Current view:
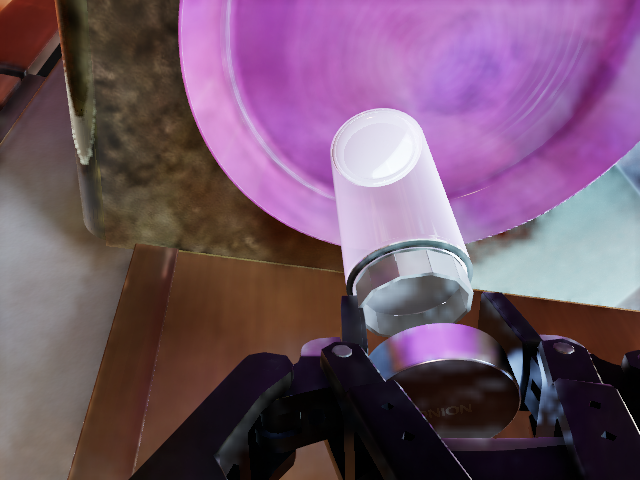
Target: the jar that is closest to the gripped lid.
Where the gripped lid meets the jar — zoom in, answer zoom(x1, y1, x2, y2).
zoom(310, 190, 590, 470)
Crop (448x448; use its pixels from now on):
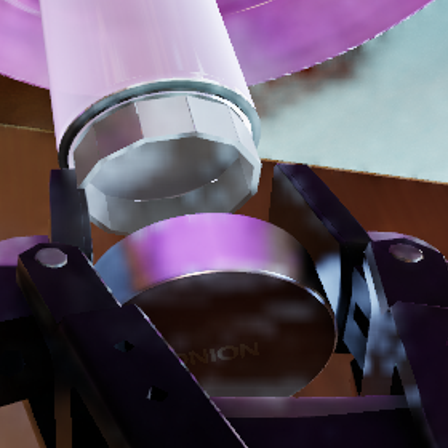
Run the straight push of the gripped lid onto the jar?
No. Tilt the gripped lid's back end 13° away from the camera, pivoting on its leading end. Move the gripped lid 4 mm towards the camera. Then push it straight on.
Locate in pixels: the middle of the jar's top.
(169, 190)
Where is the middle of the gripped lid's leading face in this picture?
(197, 295)
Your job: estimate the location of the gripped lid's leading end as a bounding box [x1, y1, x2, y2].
[82, 212, 315, 364]
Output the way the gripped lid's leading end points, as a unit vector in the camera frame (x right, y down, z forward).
[0.00, -0.57, 0.82]
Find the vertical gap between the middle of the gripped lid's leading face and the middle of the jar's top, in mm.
21 mm
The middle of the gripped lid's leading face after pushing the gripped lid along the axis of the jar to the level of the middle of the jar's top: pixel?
(174, 201)
